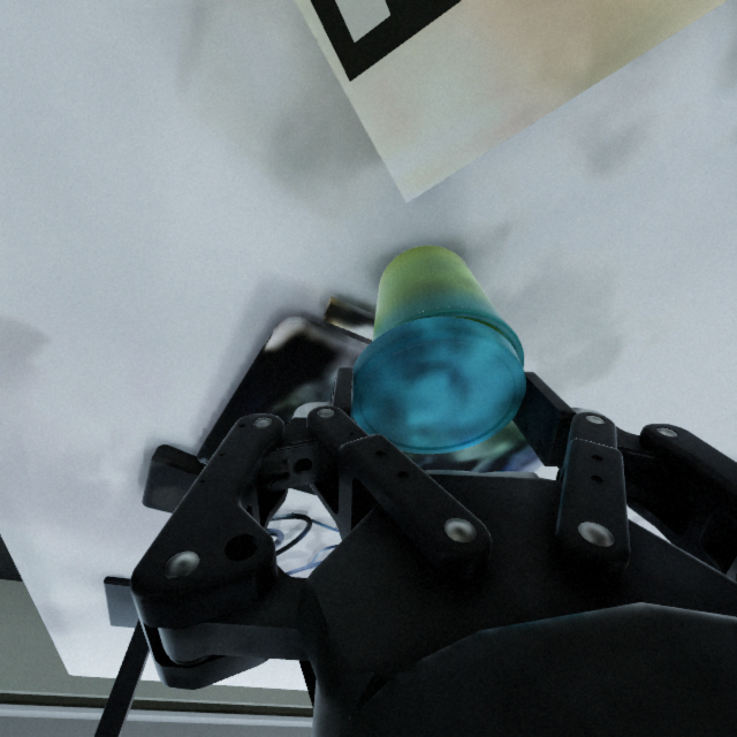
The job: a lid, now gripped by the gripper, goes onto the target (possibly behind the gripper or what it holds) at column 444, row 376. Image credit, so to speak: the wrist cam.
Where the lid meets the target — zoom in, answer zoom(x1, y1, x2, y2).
zoom(250, 240, 540, 530)
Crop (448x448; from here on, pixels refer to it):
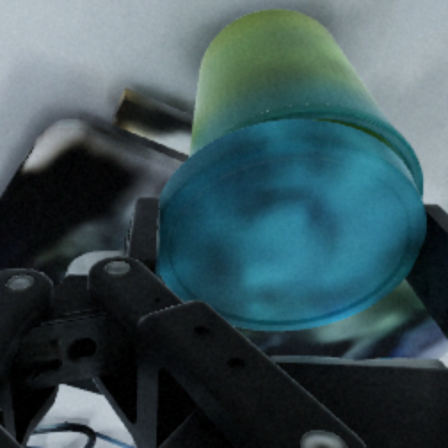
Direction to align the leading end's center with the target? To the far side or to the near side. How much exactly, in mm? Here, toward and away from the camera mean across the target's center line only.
3.1 mm to the near side
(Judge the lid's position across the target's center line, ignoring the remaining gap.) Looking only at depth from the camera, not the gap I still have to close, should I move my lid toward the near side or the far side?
Toward the near side.
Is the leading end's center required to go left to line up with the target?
no
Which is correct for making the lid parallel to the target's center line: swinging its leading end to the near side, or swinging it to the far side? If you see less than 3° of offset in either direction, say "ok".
ok
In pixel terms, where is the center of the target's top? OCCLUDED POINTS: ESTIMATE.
(300, 211)
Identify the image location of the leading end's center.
(283, 226)
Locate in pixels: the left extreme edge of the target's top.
(183, 234)
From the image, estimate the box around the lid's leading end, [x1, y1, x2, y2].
[154, 118, 416, 306]
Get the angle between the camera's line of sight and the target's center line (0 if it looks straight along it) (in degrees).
44
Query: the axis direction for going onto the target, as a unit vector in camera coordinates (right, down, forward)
[-0.01, -0.67, 0.74]
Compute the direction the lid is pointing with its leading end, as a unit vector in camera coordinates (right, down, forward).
[0.01, -0.66, 0.75]
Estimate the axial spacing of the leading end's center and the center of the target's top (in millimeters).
1.4
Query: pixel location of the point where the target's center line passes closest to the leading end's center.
(301, 214)
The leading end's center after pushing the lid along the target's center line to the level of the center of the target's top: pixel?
(282, 222)
